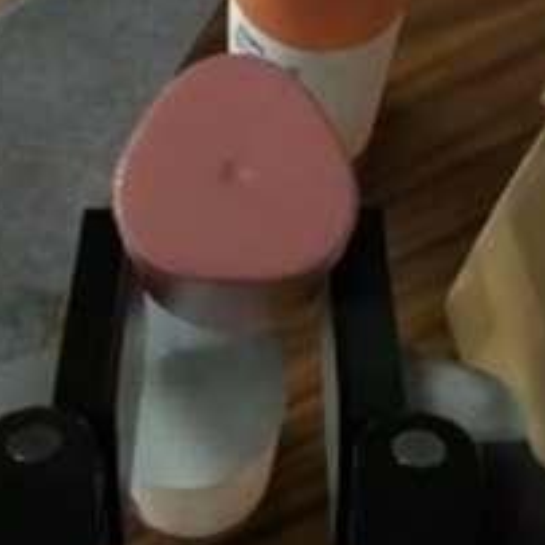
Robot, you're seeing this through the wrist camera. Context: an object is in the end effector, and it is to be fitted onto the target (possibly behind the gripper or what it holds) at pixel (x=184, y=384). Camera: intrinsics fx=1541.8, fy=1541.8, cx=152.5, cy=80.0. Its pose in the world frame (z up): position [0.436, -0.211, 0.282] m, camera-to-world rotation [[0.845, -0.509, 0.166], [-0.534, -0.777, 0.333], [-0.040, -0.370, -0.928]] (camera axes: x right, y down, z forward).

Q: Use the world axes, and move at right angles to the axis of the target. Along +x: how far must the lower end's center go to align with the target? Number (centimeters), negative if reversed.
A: -1.45
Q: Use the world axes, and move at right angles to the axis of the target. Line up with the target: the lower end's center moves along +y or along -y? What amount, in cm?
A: -y, 1.06 cm
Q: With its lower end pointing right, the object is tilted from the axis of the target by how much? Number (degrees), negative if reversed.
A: -0.1
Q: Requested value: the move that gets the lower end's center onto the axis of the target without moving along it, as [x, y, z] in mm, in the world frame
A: [-14.5, -10.6, 0.0]
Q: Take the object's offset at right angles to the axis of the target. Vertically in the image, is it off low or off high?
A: High
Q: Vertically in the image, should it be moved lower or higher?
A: Lower
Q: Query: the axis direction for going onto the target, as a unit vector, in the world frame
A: [0.00, 0.00, -1.00]
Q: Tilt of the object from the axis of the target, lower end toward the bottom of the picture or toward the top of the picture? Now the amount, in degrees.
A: Up, 3.4°
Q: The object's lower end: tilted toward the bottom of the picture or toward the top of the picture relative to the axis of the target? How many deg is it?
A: Up, 3.4°
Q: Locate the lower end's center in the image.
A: (233, 223)
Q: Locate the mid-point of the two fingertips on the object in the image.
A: (234, 272)
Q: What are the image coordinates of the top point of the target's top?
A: (183, 283)
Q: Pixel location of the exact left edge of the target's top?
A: (81, 385)
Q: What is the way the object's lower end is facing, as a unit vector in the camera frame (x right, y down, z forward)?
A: [0.04, 0.31, 0.95]
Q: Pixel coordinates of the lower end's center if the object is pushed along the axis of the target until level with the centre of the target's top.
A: (232, 259)
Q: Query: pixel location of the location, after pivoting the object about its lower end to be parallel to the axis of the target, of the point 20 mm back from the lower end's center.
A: (234, 172)
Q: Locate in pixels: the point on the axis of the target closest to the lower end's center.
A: (181, 357)
